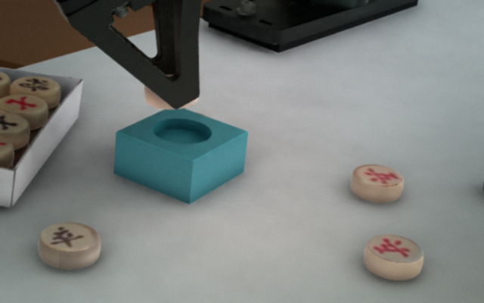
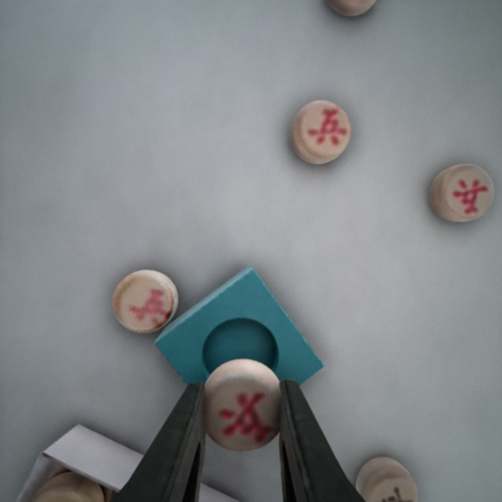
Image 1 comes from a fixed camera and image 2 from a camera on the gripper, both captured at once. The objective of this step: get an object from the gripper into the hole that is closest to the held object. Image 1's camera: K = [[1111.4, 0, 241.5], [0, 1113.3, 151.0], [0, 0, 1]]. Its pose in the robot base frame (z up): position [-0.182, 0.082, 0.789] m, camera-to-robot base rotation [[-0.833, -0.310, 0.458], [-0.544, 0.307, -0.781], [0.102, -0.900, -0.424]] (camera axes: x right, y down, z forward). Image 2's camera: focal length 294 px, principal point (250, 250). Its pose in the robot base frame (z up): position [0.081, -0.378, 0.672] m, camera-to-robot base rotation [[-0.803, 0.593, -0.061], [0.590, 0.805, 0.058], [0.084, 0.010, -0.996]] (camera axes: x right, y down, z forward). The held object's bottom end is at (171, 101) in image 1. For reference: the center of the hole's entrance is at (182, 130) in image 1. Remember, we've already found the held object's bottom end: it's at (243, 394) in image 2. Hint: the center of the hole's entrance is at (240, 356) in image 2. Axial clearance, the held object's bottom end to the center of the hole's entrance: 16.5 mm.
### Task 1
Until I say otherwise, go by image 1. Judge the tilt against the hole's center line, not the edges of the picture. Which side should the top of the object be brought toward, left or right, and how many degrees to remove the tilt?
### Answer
Right, 6°
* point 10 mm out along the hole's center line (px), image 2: (241, 366)
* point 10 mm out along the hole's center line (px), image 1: (183, 112)

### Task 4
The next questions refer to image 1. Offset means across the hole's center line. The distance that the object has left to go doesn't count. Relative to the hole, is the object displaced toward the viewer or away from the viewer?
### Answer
Toward the viewer

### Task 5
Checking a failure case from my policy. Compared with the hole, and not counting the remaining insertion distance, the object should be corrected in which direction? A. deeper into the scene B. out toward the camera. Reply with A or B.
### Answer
A
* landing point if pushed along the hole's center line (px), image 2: (240, 373)
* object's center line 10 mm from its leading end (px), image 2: (242, 414)
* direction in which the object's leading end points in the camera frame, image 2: [-0.01, -0.10, 0.99]
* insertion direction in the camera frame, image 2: [-0.08, -0.01, 1.00]

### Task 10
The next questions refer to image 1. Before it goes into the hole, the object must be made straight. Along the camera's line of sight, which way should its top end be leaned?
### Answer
Toward the camera
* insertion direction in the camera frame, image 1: [-0.10, 0.90, 0.42]
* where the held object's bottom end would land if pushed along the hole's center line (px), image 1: (169, 131)
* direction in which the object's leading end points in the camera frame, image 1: [0.01, 0.92, 0.39]

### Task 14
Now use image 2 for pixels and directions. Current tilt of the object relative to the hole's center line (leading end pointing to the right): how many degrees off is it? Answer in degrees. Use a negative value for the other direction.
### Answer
5

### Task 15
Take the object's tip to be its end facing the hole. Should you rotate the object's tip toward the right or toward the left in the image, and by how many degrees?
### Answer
Toward the left, 5°
